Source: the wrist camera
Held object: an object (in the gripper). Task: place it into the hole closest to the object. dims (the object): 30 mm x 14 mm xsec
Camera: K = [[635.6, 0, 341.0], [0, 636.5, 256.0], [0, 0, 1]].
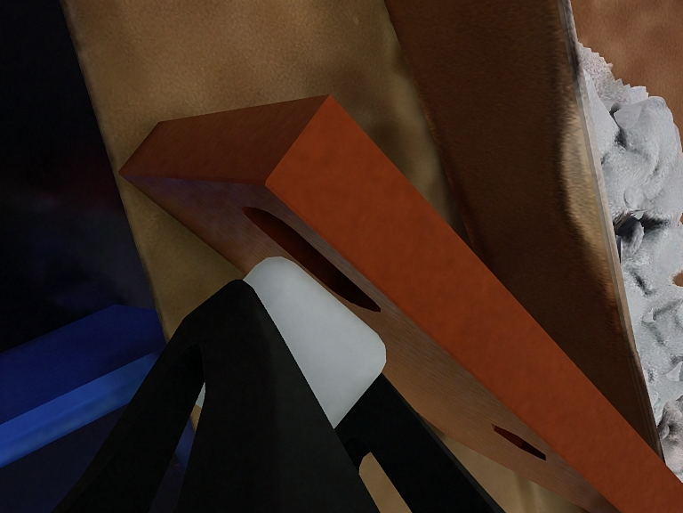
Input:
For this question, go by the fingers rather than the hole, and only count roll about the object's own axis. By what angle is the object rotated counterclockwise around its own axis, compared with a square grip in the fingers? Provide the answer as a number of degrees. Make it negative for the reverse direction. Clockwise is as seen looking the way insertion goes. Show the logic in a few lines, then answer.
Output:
Across its leading end, its midline runs from (281, 251) to (387, 342)
Square in the fingers, that would run from (286, 255) to (379, 336)
So it's rolled about 16° counterclockwise
So: +16

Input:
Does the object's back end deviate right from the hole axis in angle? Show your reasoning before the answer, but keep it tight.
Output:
Leading end at (335, 298)
10 mm back along its center line: (300, 340)
If it were straight, that would be at (305, 343)
The difference has a component of 5.8 px left
At about 5.49 px/mm, that's 5.8 / 5.49 = 1.1 mm
Its back end leans asin(1.1 / 10) = 6° that way, so its leading end points right
So: no

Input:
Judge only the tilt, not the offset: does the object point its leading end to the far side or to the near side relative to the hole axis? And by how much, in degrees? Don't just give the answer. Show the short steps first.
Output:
If it were straight, the object would be seen about 80° from end-on
It's seen about 89° from end-on
Its back end leans 89 - 80 = 9° to the far side, so its leading end points to the near side
So: 9 degrees to the near side

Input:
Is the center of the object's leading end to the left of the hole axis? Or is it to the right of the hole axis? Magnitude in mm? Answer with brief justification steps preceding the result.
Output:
Leading end at (335, 298), hole at (312, 261)
Gap along the axis ≈ 3.3 mm
Pushed straight in, it lands at (345, 283)
Its miss has a component of 39.5 px right
Scale that way ≈ 5.38 px/mm
Offset = 39.5 / 5.38 = 7.3 mm
So: 7.3 mm right

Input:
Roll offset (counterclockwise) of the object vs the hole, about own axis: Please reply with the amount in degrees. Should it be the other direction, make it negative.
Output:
+17
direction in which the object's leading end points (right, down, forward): [0.65, -0.76, 0.08]
